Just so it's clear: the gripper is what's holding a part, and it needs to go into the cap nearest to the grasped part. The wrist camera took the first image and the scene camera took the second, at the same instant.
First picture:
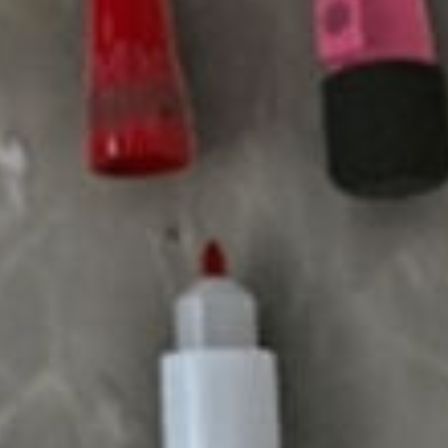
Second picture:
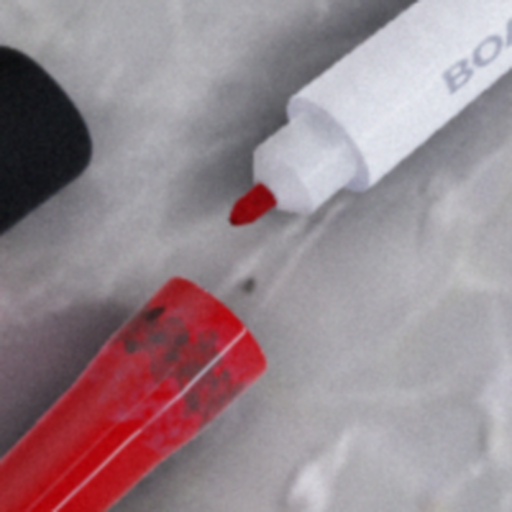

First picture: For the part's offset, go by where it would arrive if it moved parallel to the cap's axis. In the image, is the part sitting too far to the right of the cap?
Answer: Yes

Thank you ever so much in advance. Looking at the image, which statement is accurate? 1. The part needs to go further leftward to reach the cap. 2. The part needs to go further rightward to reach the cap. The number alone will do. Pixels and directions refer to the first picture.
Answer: 1

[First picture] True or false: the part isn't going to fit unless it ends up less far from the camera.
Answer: True

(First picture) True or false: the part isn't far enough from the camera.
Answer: False

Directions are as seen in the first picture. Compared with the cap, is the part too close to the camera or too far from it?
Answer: Too far

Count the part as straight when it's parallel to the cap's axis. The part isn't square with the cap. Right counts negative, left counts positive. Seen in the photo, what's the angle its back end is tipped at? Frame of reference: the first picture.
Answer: 4°

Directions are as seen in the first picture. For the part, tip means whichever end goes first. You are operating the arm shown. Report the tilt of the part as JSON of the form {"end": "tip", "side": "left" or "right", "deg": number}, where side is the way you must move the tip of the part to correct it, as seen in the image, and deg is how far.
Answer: {"end": "tip", "side": "left", "deg": 4}

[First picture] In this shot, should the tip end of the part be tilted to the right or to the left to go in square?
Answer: It should be tilted to the left.
